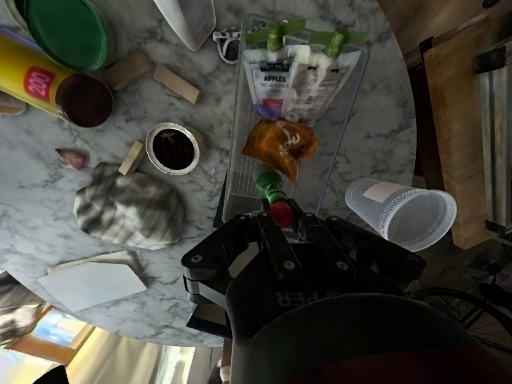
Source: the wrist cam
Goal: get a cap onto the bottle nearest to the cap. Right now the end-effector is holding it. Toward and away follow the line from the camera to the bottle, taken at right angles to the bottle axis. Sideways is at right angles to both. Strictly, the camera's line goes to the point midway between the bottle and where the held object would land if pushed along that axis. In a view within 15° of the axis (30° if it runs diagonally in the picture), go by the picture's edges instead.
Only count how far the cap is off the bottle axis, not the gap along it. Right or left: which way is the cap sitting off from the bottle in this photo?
left
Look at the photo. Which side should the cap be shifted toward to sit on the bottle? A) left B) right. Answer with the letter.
B
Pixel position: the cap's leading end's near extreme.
(274, 202)
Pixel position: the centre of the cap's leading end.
(279, 212)
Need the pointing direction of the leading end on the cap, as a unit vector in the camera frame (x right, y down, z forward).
[-0.06, -0.33, 0.94]
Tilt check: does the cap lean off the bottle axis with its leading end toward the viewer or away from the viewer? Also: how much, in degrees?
0 deg
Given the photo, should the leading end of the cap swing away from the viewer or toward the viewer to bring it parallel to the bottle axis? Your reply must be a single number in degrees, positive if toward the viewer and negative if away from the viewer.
0
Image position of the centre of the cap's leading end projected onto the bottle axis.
(283, 213)
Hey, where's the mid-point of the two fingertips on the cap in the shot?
(276, 205)
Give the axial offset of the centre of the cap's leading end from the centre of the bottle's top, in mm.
17 mm
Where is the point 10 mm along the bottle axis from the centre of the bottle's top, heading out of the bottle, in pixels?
(282, 210)
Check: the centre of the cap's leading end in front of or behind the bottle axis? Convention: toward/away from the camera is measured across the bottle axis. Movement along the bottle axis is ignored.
in front
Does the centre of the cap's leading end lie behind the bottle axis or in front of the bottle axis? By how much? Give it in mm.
in front, 3 mm
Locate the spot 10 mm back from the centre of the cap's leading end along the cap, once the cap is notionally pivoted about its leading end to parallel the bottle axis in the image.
(281, 216)
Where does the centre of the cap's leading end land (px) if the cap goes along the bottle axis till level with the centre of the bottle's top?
(276, 205)
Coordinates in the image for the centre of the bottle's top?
(280, 206)
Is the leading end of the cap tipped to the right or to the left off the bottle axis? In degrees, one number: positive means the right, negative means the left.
0
